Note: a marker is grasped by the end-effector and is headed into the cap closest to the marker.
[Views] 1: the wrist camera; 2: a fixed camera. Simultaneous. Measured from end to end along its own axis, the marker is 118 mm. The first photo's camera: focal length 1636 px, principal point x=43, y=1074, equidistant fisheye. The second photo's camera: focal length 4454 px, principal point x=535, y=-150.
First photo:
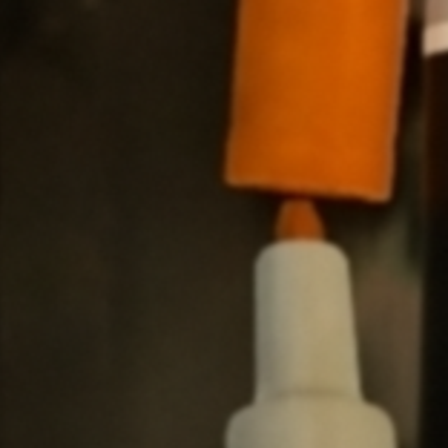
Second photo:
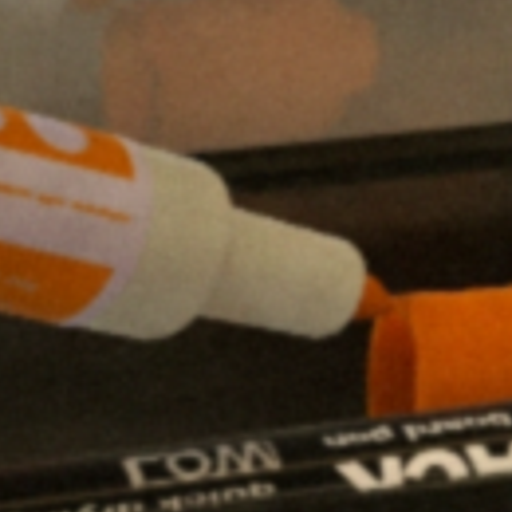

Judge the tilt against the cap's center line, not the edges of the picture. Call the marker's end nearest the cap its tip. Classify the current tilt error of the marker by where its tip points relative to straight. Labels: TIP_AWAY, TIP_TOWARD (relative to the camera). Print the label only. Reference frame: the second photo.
TIP_AWAY
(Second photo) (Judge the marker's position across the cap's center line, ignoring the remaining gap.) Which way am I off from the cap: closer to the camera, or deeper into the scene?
Closer to the camera.
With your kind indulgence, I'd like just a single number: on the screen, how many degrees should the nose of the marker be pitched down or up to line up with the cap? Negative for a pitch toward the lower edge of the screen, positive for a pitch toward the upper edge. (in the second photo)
+15°
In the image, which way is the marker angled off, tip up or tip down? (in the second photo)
Tip down
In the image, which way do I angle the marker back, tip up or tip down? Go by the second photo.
Tip up
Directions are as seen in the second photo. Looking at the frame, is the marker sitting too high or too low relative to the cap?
Too high
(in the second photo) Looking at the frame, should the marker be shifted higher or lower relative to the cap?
Lower
